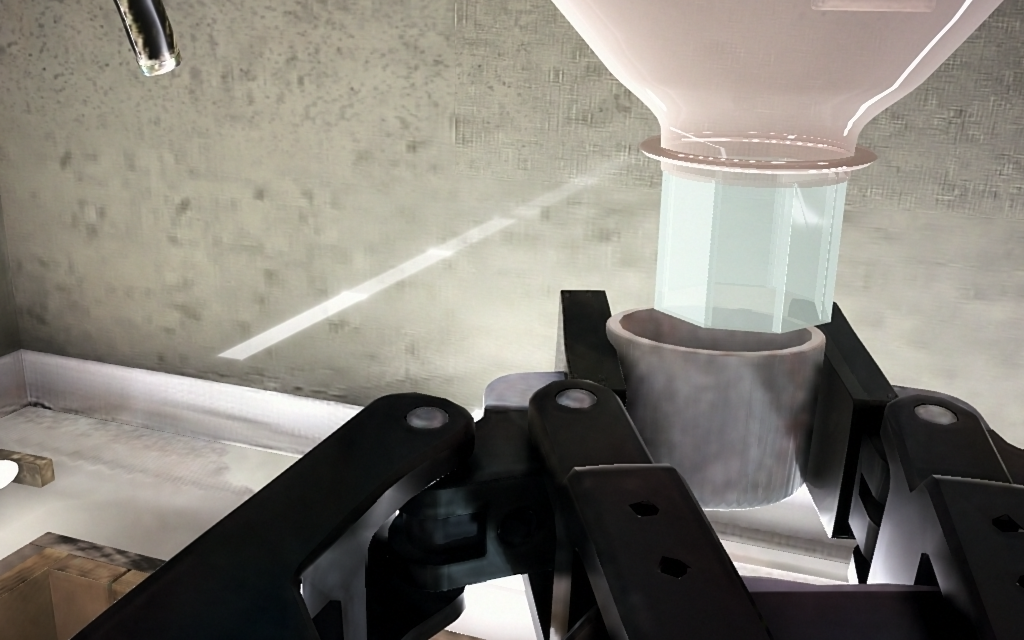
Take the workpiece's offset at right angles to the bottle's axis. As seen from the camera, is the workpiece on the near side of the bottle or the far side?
near
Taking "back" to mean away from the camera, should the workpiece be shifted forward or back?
back
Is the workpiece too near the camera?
Yes
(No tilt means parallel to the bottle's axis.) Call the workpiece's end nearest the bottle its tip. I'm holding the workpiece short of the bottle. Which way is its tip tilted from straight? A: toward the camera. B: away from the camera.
B
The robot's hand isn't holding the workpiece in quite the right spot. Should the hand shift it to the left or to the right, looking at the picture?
It should shift it to the right.
